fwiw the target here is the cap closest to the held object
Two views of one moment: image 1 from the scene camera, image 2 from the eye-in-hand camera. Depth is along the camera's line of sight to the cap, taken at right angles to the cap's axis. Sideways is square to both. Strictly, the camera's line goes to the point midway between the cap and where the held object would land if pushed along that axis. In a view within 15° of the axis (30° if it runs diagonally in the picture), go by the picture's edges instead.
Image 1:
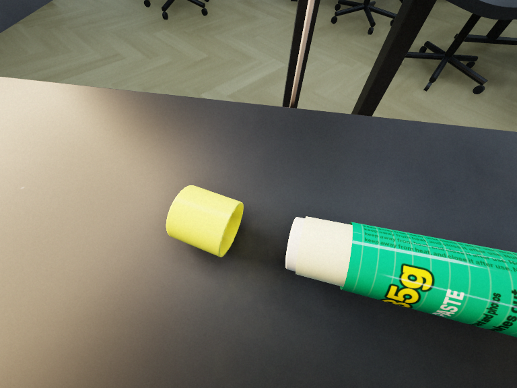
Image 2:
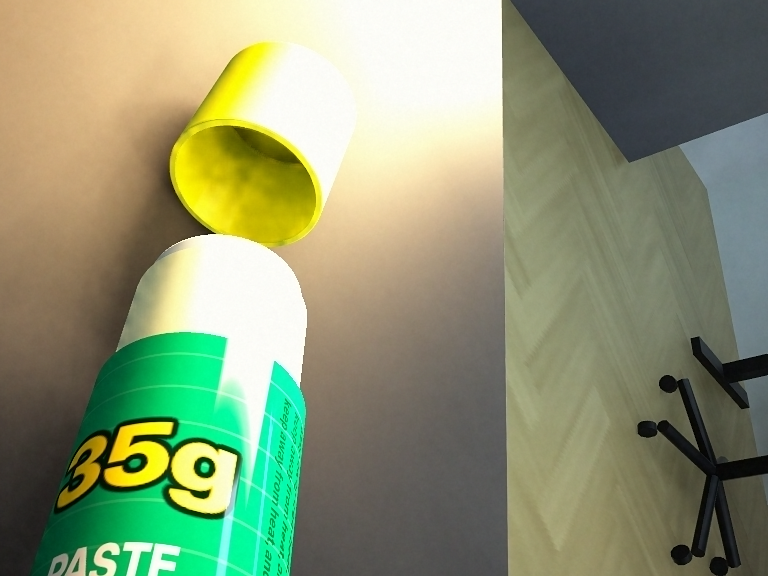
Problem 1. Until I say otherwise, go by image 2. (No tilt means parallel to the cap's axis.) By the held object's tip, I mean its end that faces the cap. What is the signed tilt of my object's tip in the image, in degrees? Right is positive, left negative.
-9°

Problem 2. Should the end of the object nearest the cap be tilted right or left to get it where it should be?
right

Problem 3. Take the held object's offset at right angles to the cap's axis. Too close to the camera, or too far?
Too close.

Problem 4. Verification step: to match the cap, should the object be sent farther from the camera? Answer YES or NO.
YES

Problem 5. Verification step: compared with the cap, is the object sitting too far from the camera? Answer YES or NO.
NO

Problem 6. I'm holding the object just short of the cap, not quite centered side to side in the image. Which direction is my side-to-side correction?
Leftward.

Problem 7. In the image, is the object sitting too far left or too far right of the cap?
Right

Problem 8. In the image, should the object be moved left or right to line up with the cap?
Left

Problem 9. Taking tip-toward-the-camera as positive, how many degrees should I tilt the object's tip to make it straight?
8 degrees

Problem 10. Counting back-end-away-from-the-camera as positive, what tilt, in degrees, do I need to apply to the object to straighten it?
8 degrees
